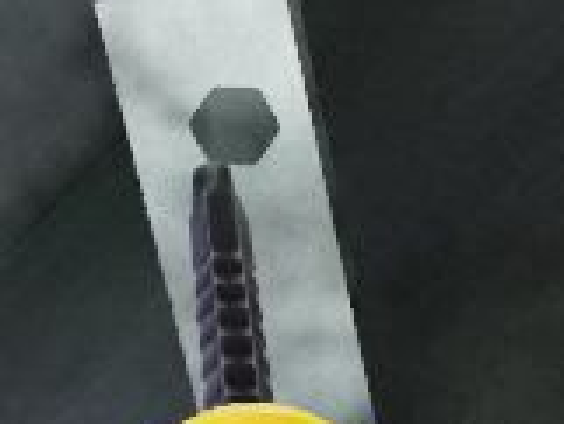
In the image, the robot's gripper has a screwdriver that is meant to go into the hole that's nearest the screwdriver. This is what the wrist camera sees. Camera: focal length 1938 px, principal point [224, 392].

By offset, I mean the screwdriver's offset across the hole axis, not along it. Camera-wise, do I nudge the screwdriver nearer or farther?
nearer
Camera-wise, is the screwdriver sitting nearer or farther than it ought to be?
farther
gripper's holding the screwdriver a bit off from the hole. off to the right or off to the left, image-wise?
to the left
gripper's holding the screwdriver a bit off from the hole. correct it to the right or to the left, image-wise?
to the right
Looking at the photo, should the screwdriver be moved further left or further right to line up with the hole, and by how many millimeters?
Further right, 2 mm
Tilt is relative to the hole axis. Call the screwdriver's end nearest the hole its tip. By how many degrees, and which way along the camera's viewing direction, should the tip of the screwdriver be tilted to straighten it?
3.7° away from the camera
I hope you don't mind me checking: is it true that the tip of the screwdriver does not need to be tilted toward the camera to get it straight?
Yes
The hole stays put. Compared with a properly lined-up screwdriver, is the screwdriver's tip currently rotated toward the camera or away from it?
The tip is rotated 3.7° toward the camera.
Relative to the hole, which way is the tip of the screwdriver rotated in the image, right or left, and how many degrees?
Left, 3.1 degrees
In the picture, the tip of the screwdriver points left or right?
left
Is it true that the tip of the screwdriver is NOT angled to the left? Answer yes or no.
no
